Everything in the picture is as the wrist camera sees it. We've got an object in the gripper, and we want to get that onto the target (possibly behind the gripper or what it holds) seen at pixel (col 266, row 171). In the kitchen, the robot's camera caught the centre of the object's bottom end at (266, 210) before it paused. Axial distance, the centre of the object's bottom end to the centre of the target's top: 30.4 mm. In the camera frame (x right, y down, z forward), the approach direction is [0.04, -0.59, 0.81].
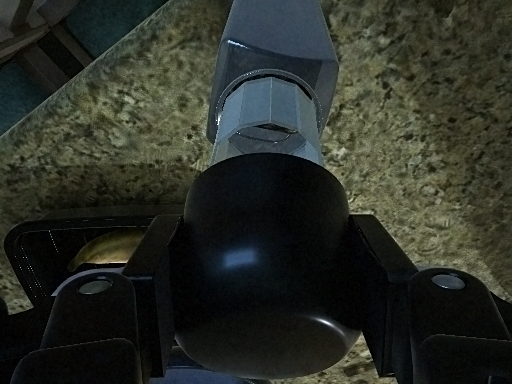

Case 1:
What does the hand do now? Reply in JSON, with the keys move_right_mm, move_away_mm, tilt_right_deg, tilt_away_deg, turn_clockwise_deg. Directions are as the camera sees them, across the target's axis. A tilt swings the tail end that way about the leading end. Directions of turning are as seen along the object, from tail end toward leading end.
{"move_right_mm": -0.3, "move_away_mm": 6.6, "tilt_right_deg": -1, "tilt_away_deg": -12, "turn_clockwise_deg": 0}
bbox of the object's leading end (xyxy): [185, 152, 348, 255]
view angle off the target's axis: 33.6°
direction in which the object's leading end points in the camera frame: [0.02, -0.75, 0.66]
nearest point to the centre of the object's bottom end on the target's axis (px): (265, 228)
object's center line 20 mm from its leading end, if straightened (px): (265, 260)
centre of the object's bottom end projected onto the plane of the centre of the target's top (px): (268, 155)
